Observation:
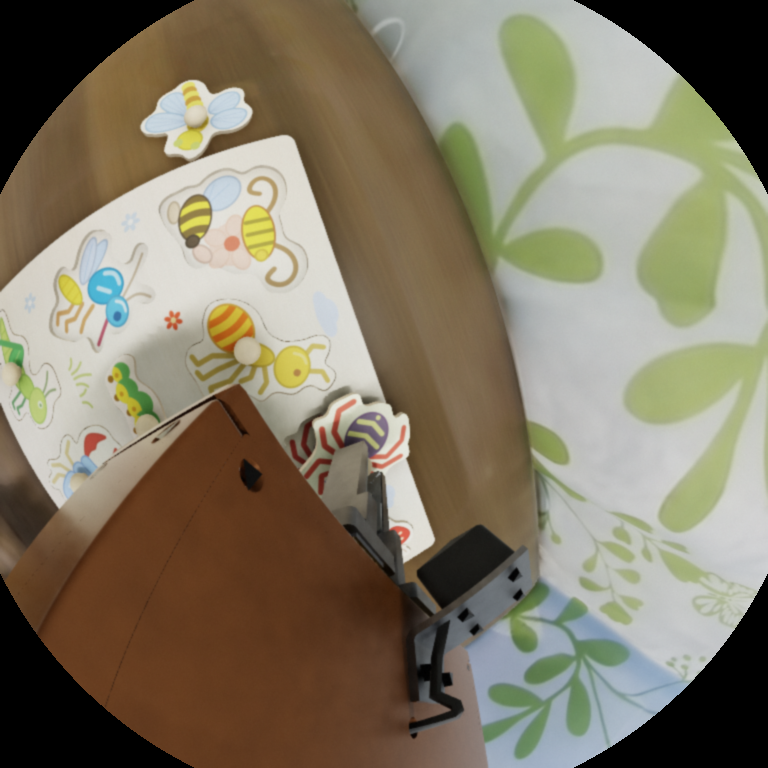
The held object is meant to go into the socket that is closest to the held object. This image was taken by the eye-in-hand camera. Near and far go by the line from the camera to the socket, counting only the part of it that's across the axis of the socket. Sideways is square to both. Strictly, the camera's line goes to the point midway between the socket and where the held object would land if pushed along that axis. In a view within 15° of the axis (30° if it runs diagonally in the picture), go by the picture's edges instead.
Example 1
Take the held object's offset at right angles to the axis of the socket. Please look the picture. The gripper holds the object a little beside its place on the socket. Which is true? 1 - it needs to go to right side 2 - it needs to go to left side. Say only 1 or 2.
2

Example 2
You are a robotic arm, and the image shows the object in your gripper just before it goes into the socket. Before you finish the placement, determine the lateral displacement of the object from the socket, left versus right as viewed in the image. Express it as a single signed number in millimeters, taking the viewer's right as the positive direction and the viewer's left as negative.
+17.6 mm

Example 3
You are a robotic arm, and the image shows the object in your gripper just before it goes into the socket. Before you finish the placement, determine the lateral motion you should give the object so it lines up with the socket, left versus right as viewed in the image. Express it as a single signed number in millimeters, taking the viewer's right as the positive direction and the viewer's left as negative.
-17.6 mm

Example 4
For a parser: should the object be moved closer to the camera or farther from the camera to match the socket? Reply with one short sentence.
It should be moved farther from the camera.

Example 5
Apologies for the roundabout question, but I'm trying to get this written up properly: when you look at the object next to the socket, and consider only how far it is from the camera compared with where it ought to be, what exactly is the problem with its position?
It's too close to the camera

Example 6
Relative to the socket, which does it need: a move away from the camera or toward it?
away
